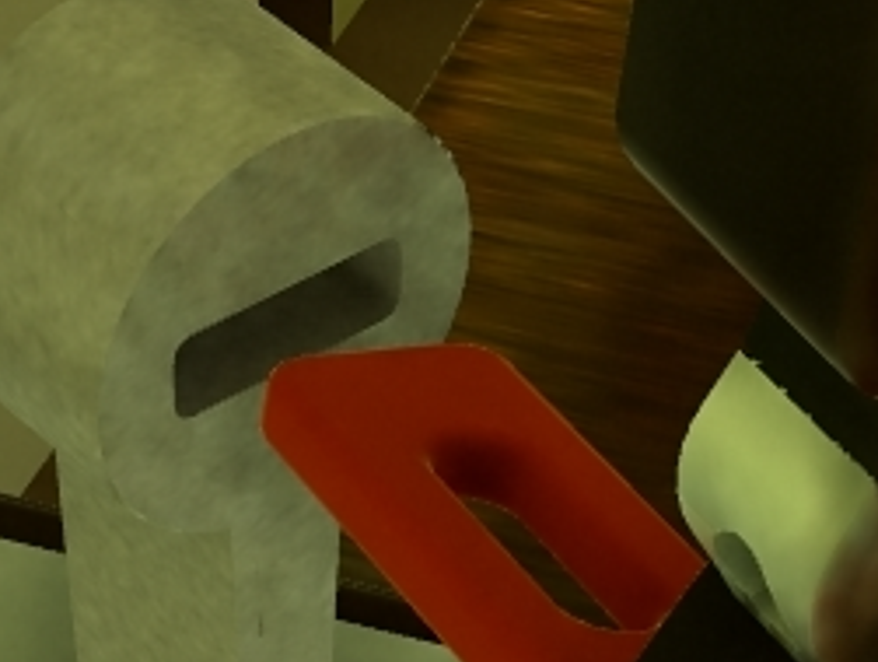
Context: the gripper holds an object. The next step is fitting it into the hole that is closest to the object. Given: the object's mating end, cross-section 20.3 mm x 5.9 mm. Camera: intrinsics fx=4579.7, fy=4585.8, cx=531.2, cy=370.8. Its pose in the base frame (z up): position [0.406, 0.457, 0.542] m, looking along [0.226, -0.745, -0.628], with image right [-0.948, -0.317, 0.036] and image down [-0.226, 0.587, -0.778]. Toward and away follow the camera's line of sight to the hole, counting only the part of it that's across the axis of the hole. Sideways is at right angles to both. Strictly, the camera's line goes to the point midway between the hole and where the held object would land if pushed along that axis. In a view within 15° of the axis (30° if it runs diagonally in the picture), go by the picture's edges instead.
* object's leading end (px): (365, 376)
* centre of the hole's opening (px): (289, 327)
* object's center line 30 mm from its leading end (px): (560, 583)
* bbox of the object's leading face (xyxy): [250, 332, 478, 422]
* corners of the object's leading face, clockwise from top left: (262, 352), (478, 332), (464, 400), (250, 422)
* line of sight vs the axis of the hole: 52 degrees
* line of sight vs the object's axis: 41 degrees
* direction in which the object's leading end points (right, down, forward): [-0.48, -0.48, 0.74]
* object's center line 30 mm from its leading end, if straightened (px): (633, 586)
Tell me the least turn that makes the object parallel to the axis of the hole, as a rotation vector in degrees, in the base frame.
[-3, -5, 12]
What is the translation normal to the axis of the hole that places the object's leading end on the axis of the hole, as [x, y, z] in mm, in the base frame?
[-1.9, -3.3, -5.8]
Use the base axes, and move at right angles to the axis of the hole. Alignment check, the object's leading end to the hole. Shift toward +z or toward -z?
-z
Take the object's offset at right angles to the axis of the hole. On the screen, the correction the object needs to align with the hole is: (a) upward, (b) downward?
(b) downward
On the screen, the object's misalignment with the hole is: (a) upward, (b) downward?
(a) upward
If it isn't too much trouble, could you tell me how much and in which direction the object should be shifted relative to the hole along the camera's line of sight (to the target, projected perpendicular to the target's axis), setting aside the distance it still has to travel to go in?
6.9 mm away from the camera
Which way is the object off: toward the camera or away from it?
Toward the camera, 6.9 mm.
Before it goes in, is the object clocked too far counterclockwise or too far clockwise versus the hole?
clockwise
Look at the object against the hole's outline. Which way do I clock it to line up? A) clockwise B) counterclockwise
B
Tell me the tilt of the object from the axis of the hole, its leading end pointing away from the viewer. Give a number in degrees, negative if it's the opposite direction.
+13
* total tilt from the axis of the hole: 14 degrees
